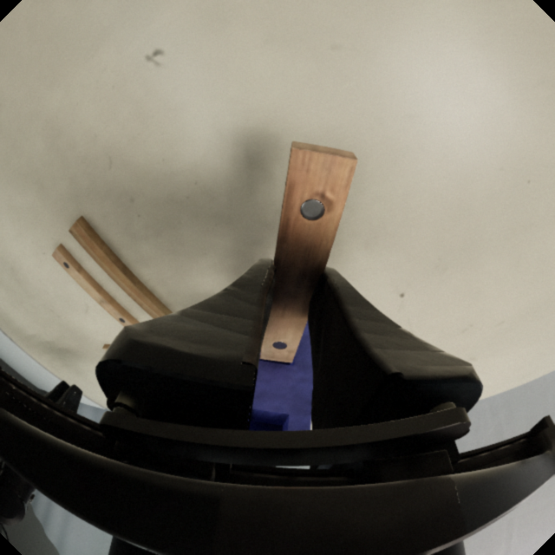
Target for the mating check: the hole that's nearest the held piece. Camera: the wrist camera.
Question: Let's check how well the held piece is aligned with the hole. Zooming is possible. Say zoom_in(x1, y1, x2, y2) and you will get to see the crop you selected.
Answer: zoom_in(230, 270, 360, 400)
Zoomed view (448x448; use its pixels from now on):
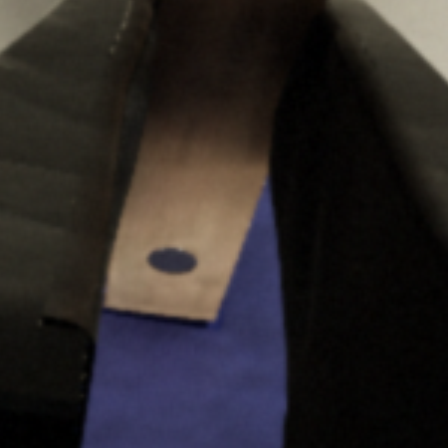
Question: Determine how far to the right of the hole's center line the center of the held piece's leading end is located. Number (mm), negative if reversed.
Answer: 1.5
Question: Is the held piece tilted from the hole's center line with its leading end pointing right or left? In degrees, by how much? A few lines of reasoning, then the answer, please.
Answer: Leading end at [160, 295]
50 mm back along its center line: [209, 88]
If it were straight, that would be at [206, 87]
The difference has a component of 2.4 px right
At about 8.59 px/mm, that's 2.4 / 8.59 = 0.3 mm
Its back end leans asin(0.3 / 50) = 0° that way
Answer: 0 deg
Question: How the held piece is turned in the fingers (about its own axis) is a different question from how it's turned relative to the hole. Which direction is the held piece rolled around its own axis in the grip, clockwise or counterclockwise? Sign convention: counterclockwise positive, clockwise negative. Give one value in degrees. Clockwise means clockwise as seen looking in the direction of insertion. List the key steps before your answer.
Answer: Across its leading end, its midline runs from [105, 288] to [215, 302]
Square in the fingers, that would run from [105, 288] to [215, 302]
So it's rolled about 0°
Answer: 0
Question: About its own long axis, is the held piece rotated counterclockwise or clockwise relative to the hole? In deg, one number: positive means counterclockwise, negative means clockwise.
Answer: 2
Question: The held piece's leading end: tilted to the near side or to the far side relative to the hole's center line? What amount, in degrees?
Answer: 0 deg
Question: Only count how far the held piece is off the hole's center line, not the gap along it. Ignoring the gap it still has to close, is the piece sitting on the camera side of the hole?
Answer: Yes
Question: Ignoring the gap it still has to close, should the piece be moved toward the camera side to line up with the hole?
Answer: No
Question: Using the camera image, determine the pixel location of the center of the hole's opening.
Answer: [153, 286]
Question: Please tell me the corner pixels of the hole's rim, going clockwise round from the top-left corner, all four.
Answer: [88, 241], [227, 263], [221, 331], [75, 308]
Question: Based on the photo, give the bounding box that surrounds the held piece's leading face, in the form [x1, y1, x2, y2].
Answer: [102, 269, 217, 322]
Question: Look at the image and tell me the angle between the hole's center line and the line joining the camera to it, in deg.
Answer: 30
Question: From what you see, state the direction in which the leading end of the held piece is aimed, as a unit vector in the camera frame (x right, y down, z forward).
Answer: [-0.12, 0.71, 0.69]
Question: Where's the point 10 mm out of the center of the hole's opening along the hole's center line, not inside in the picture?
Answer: [160, 254]
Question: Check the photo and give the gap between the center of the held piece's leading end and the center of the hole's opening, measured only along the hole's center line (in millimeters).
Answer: 1.0
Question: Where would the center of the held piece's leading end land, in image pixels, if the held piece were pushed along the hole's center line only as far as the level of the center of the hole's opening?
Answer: [160, 298]
